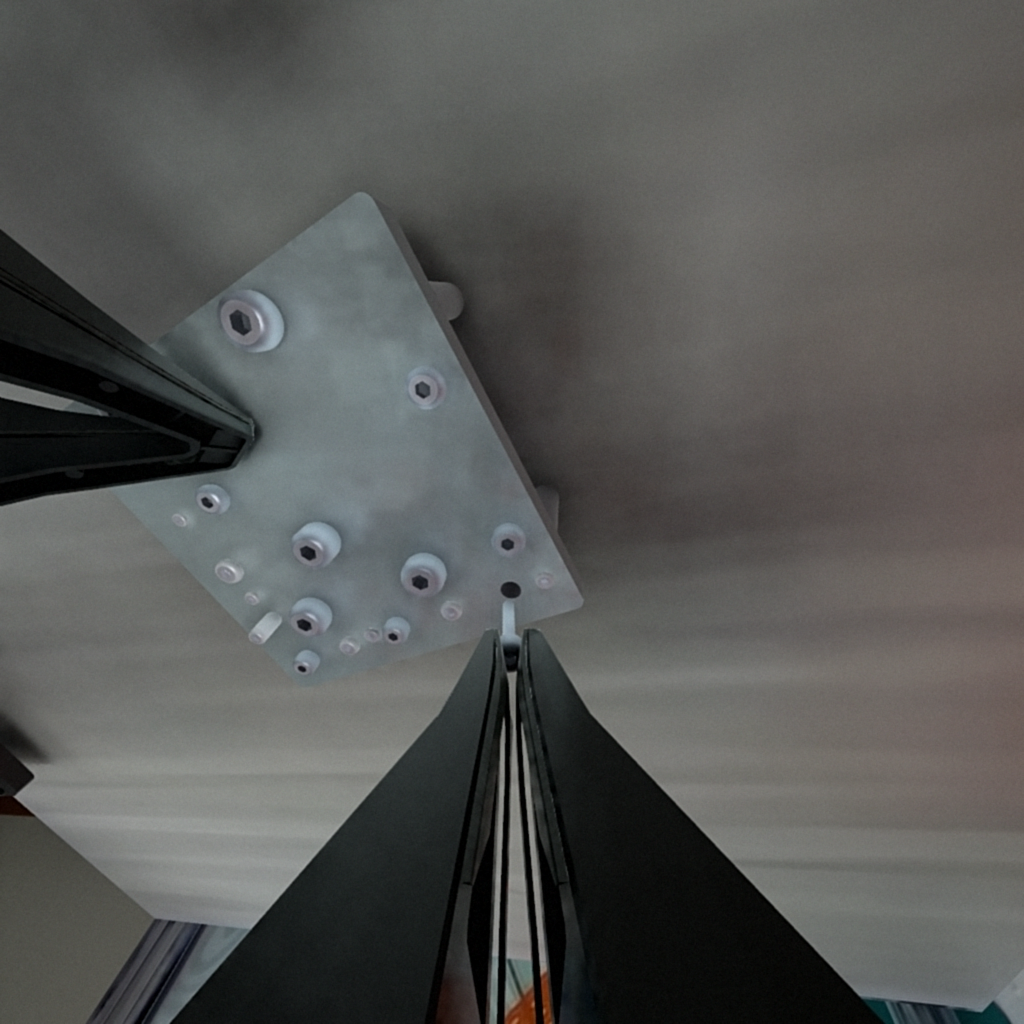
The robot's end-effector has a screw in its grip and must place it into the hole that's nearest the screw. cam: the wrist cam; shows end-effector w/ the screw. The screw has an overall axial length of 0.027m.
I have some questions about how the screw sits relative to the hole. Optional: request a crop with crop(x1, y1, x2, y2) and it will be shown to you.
crop(410, 550, 560, 700)
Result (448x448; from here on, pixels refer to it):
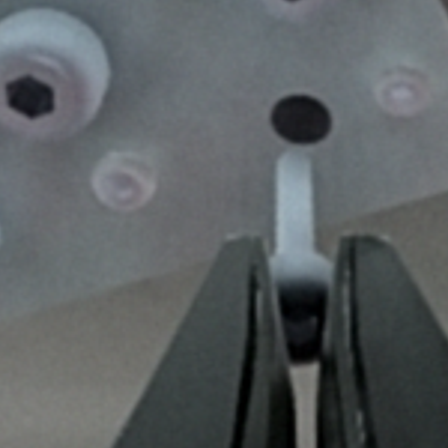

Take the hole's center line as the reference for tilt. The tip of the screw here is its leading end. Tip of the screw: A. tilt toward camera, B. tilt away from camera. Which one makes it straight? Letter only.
A

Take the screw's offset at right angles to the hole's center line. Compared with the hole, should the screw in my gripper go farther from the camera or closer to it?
It should go closer to the camera.

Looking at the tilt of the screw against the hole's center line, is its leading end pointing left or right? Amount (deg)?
6 deg left

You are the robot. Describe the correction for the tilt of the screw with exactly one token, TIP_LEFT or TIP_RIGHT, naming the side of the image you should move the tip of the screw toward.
TIP_RIGHT
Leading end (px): (293, 162)
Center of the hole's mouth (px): (301, 119)
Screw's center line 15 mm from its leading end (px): (295, 242)
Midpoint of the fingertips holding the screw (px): (297, 307)
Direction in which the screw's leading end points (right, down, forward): [-0.02, -0.25, 0.97]
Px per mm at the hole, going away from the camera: 8.0
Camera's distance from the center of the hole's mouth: 12.7 cm
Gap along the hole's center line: 3 mm
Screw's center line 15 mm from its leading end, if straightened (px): (271, 274)
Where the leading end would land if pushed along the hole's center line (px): (297, 141)
